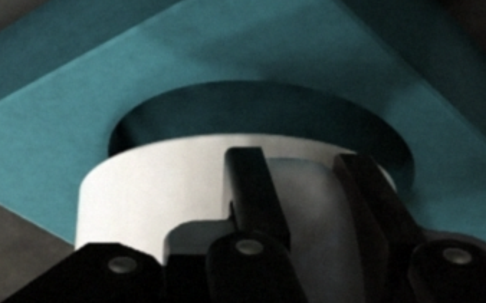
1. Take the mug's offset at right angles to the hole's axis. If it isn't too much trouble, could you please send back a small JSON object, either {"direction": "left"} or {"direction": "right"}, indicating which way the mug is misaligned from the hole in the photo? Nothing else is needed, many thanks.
{"direction": "left"}
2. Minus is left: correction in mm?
6 mm
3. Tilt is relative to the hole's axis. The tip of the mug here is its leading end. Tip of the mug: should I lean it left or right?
Right.
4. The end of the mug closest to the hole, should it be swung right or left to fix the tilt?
It should be swung right.
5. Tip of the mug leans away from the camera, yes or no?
No
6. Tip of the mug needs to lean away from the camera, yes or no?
Yes
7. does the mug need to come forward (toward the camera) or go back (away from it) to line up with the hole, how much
back, 7 mm
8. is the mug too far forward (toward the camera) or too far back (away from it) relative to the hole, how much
too far forward, 7 mm
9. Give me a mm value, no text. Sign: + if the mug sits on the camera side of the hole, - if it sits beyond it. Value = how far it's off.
7
